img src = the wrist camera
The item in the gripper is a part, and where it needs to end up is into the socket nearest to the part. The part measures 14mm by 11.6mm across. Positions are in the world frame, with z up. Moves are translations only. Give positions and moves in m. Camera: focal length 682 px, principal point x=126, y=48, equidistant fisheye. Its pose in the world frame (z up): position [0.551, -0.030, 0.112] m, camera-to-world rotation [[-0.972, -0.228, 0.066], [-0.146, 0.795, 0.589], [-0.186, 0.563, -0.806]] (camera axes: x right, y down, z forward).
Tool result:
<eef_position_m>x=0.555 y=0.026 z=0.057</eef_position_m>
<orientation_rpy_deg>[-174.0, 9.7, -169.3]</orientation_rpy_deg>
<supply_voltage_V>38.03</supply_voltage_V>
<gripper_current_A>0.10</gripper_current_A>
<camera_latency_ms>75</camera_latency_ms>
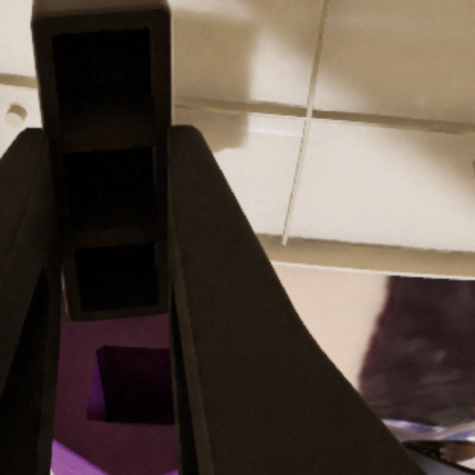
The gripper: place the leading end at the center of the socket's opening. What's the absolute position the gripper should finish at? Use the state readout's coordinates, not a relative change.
x=0.547 y=0.058 z=0.054
